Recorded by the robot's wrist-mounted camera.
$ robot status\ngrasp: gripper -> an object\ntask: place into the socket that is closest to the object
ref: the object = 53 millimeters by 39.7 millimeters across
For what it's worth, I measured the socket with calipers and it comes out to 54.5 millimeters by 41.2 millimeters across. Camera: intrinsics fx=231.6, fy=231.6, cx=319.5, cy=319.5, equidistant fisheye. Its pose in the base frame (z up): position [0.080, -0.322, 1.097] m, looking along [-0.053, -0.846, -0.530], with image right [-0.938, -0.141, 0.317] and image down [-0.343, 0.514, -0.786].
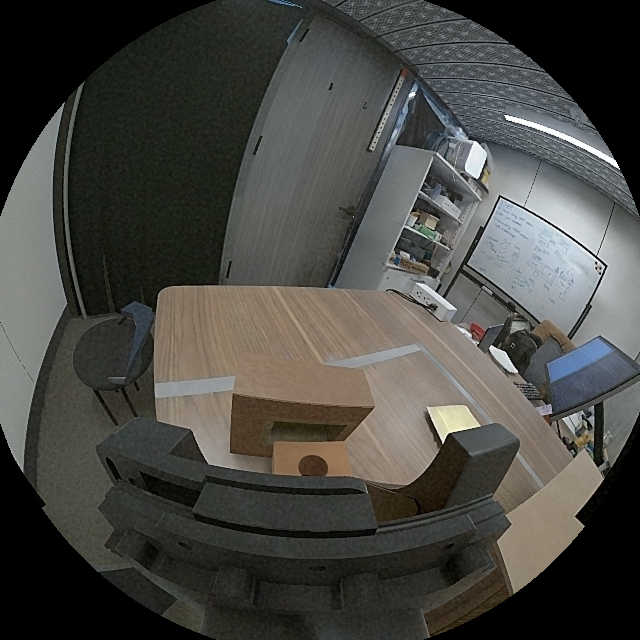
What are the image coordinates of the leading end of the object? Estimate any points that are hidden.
[306, 453]
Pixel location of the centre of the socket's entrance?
[304, 435]
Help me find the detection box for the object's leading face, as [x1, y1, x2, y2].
[272, 440, 344, 462]
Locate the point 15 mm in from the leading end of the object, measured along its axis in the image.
[308, 469]
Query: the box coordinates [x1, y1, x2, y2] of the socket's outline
[266, 420, 347, 446]
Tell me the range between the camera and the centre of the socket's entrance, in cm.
18.7 cm
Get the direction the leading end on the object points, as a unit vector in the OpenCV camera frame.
[-0.12, -0.50, 0.86]
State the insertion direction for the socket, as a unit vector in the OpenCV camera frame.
[-0.12, -0.59, 0.80]
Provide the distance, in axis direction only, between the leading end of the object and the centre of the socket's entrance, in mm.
10.9 mm
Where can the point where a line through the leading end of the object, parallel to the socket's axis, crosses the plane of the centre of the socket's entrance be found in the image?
[305, 441]
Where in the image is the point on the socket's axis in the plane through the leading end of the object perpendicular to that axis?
[306, 448]
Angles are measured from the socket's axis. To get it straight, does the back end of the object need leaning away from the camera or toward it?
Away from the camera
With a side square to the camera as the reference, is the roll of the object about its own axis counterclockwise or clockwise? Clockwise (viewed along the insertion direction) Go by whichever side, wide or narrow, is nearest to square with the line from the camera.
Clockwise
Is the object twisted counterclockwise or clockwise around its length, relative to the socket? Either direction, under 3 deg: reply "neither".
Counterclockwise
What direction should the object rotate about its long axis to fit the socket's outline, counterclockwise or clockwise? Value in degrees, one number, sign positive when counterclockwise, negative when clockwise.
-7
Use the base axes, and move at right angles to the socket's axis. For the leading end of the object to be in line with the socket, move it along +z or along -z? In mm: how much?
+z, 10.8 mm
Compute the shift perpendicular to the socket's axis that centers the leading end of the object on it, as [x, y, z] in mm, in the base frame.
[3.1, 0.9, 10.8]
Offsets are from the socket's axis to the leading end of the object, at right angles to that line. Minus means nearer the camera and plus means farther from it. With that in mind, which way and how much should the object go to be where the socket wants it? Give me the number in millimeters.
-11.2 mm
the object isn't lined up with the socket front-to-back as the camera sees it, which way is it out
back, away from the camera
